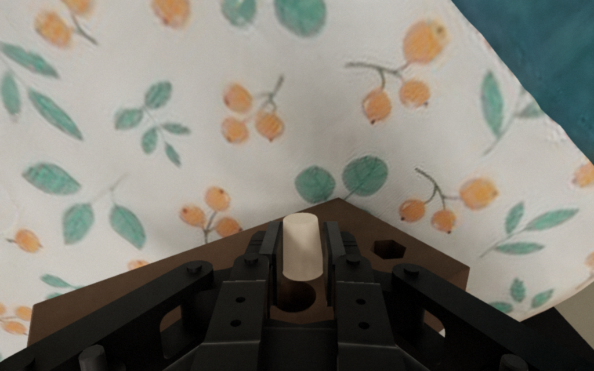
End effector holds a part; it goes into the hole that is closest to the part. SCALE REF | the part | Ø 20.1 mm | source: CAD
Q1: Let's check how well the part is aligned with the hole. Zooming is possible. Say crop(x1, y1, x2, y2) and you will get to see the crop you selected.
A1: crop(210, 170, 370, 330)
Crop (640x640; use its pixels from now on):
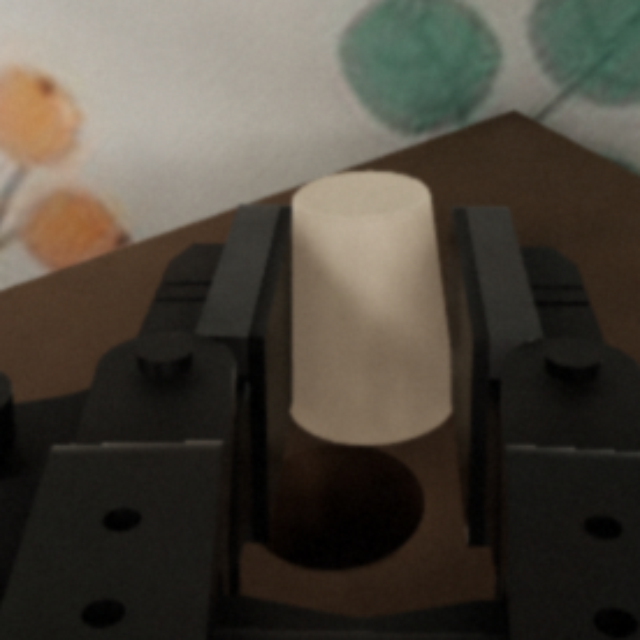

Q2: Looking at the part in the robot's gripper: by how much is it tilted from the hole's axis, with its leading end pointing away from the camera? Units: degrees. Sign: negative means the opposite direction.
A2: -9

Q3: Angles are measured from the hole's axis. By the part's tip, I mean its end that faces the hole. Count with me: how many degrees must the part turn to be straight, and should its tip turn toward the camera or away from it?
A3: 9 degrees, away from the camera.
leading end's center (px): (372, 402)
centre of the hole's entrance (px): (335, 503)
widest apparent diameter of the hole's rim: 177 px
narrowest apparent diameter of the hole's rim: 125 px
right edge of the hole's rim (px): (424, 497)
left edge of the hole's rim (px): (247, 509)
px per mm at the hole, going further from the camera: 5.7
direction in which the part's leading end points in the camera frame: [0.05, 0.97, 0.26]
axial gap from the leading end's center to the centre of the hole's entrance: 15.3 mm
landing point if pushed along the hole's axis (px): (377, 501)
